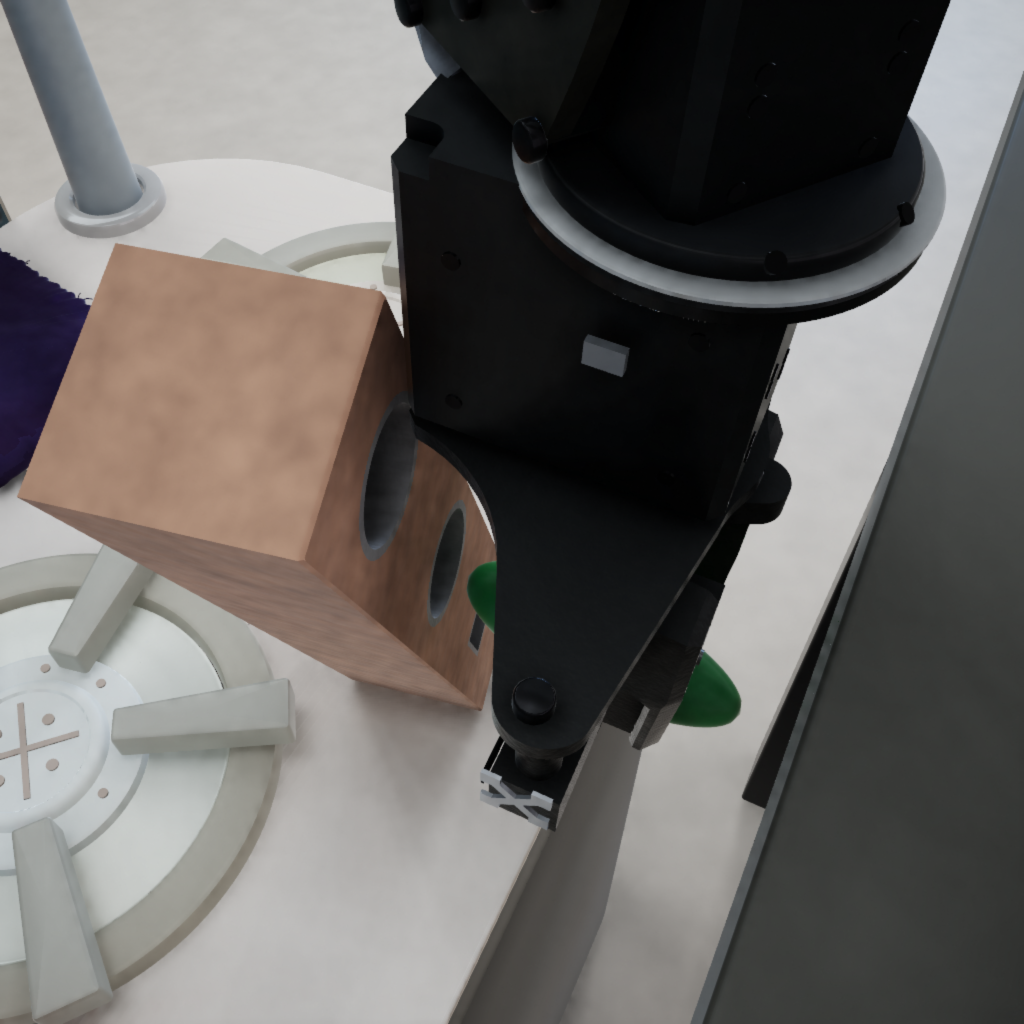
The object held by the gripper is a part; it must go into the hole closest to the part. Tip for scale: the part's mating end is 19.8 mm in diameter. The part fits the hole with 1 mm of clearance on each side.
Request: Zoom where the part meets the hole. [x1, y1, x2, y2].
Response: [250, 270, 820, 840]
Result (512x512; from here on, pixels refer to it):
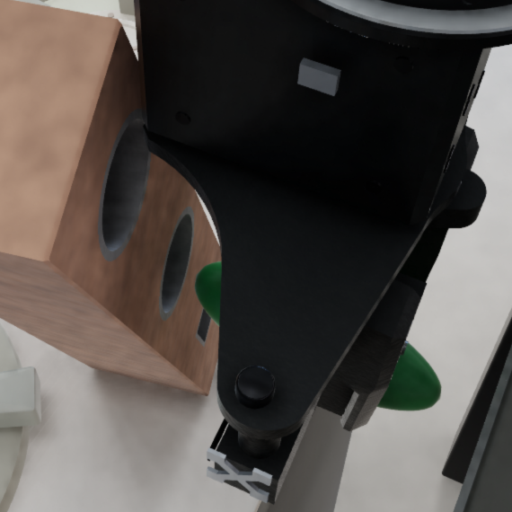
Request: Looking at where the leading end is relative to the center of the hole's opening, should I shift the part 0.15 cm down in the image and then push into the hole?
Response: Not yet. That move goes the wrong way. Swing the part's back end 14 degrees up in the image and 4 degrees towards the camera, pivoting on its leading end. Move the part 0.15 cm up in the image. Then push it straight in.
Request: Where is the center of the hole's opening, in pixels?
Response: (177, 263)
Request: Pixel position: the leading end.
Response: (196, 274)
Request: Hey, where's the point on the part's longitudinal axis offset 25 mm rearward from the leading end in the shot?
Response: (299, 327)
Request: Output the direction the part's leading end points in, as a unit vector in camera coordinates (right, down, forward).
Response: [-0.89, -0.45, 0.10]
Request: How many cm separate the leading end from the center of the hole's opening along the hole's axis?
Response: 0.45 cm
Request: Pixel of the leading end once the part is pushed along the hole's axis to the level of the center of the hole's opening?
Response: (176, 270)
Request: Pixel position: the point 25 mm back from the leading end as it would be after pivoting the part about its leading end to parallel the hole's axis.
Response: (309, 299)
